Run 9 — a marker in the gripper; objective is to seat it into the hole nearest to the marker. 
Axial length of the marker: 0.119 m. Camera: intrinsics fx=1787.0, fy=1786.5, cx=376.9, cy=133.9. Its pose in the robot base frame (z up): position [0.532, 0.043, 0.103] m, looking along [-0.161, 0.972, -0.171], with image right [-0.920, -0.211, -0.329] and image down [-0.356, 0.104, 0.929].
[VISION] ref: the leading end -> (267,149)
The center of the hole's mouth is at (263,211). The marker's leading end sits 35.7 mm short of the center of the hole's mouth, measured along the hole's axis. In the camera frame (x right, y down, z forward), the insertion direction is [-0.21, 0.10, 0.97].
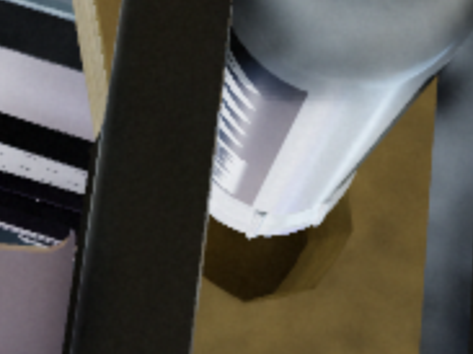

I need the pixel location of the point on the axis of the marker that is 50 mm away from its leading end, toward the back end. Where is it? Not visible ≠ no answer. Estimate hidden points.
(309,61)
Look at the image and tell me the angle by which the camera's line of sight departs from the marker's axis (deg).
9°
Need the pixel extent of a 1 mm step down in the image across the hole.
7.7
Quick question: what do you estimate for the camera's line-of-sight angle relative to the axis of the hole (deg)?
9°
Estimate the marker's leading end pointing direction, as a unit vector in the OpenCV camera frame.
[-0.13, 0.15, 0.98]
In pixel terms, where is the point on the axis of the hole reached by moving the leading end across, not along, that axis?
(312,191)
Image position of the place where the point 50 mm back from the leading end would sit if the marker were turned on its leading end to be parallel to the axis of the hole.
(359,91)
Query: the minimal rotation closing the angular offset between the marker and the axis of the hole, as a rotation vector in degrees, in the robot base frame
[-1, 0, -5]
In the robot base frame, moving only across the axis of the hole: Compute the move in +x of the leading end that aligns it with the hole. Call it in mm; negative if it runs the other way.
-6.2
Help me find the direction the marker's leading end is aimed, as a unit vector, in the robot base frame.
[-0.09, 1.00, 0.02]
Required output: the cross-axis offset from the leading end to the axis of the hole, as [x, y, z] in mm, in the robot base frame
[-6.2, 0.0, 2.5]
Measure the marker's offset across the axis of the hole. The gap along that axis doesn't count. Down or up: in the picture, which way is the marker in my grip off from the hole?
up
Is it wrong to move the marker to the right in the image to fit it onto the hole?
No
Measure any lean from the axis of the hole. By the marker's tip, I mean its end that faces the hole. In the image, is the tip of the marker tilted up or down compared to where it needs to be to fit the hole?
down
